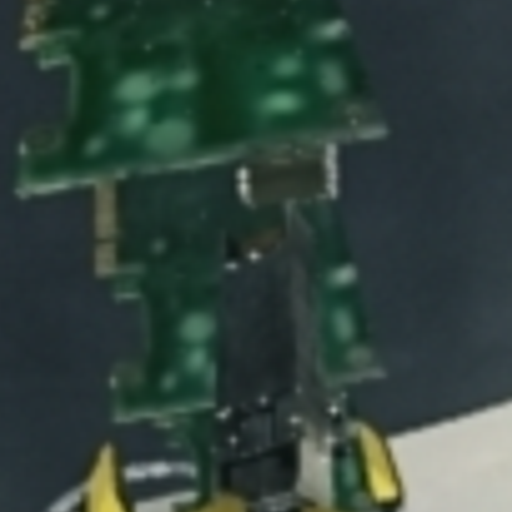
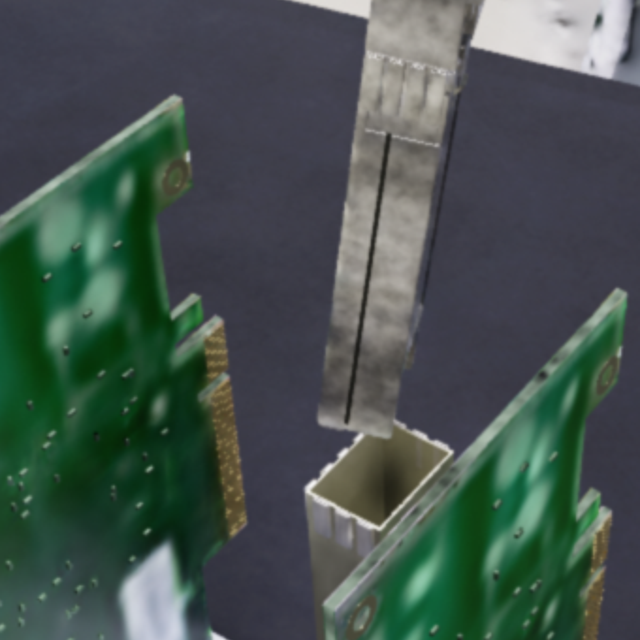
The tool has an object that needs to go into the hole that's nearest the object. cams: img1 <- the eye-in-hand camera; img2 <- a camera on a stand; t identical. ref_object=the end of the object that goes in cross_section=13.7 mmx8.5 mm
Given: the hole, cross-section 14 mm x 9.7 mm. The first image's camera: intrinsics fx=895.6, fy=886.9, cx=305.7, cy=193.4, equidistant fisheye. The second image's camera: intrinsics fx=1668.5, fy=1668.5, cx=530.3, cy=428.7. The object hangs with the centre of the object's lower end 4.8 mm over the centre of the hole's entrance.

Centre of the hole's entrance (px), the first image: (287, 181)
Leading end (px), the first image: (266, 228)
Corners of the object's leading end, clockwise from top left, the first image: (219, 227), (290, 196), (313, 229), (244, 258)
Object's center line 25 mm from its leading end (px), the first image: (268, 339)
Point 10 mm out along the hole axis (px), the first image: (297, 223)
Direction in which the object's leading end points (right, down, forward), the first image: [-0.04, -0.64, 0.77]
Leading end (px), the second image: (365, 398)
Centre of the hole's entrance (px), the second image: (380, 471)
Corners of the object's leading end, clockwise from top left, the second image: (342, 353), (412, 369), (389, 445), (315, 428)
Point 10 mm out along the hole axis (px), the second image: (378, 409)
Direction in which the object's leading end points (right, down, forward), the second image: [-0.18, 0.73, 0.66]
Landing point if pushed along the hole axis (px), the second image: (366, 427)
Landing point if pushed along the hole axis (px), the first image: (262, 208)

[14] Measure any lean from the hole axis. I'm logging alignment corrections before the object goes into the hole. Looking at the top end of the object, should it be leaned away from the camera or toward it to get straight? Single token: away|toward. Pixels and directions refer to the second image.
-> toward

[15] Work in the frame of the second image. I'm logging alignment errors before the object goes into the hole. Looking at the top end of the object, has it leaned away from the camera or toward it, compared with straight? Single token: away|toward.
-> away

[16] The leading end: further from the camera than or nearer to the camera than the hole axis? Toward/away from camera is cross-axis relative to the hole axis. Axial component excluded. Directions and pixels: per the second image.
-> Further

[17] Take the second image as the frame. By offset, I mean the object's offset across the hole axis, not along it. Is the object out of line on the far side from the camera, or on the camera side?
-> On the far side from the camera, 7 mm.

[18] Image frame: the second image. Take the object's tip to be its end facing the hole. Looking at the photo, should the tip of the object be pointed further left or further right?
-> It should be pointed further right.

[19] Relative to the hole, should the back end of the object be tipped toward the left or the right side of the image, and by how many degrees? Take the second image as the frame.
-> Toward the left side, 8 degrees

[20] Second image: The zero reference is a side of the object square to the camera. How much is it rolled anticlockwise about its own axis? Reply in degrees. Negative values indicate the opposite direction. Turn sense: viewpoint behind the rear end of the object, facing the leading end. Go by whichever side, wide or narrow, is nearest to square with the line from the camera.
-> -6

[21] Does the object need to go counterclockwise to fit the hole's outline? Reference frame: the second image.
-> No

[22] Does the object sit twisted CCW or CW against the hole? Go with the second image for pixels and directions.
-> It sits twisted 24° CCW.
